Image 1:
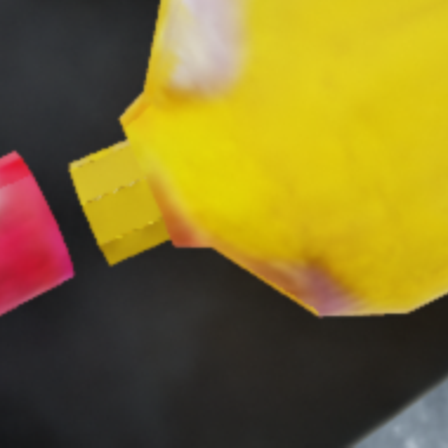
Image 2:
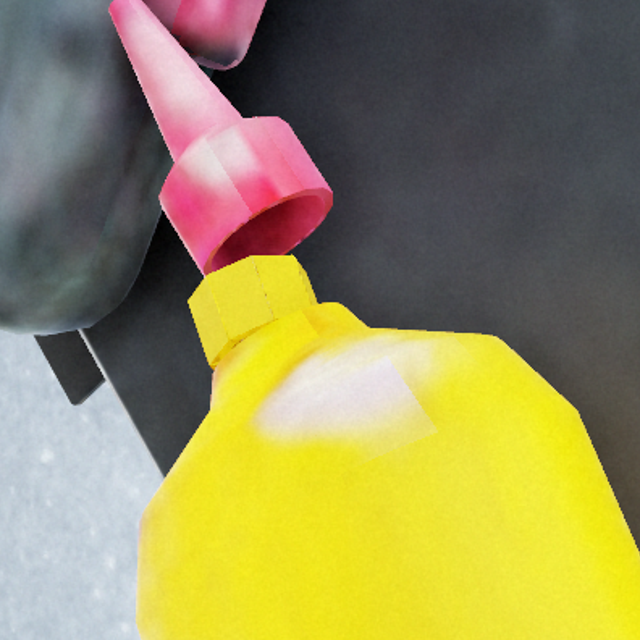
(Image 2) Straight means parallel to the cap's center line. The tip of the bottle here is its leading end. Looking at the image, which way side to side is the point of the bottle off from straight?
Right
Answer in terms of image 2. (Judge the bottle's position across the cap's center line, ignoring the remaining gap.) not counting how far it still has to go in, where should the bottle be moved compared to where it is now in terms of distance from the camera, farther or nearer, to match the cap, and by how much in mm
farther, 3 mm
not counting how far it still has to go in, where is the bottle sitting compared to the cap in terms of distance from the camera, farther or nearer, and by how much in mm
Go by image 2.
nearer, 3 mm
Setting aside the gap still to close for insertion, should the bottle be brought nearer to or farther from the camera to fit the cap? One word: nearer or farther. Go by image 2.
farther
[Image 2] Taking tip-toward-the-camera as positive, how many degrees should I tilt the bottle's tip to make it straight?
10 degrees
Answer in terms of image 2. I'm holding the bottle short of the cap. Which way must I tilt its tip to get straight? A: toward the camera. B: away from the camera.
A
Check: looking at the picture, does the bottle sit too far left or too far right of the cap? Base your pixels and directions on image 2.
Too far left
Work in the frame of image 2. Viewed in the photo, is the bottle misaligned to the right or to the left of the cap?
Left
